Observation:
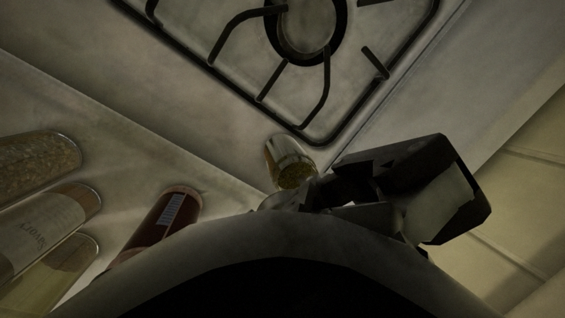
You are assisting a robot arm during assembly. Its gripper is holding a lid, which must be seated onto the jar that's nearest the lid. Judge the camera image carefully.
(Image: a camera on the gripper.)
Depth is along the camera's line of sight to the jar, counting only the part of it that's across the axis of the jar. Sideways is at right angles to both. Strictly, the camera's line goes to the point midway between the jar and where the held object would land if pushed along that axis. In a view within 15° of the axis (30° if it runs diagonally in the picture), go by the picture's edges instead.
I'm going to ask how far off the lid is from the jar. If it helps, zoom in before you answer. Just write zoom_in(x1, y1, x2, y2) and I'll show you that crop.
zoom_in(190, 110, 350, 270)
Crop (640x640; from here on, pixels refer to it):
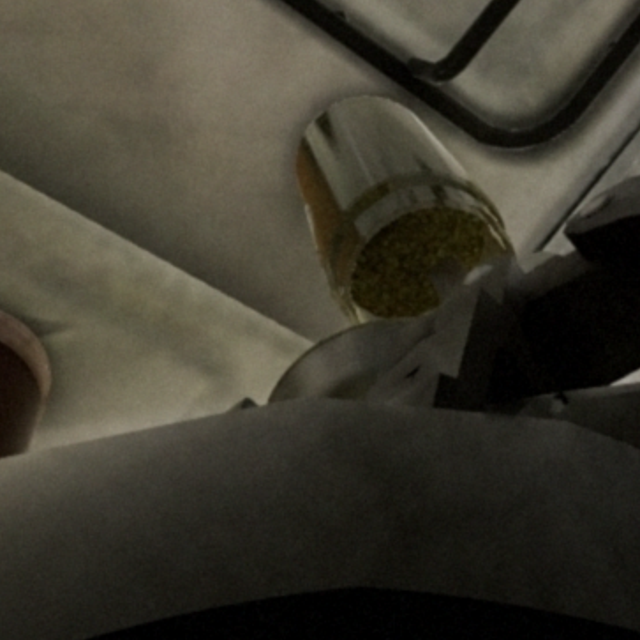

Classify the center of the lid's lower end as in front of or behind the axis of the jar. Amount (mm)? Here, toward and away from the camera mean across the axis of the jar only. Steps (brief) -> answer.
Leading end at (385, 423), jar at (431, 283)
Gap along the axis ≈ 34.7 mm
Pushed straight on, it lands at (355, 327)
Its miss has a component of 10.0 px away from the viewer
Scale that way ≈ 3.83 px/mm
Offset = 10.0 / 3.83 = 2.6 mm
Answer: behind, 2.6 mm
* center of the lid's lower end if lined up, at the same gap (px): (479, 371)
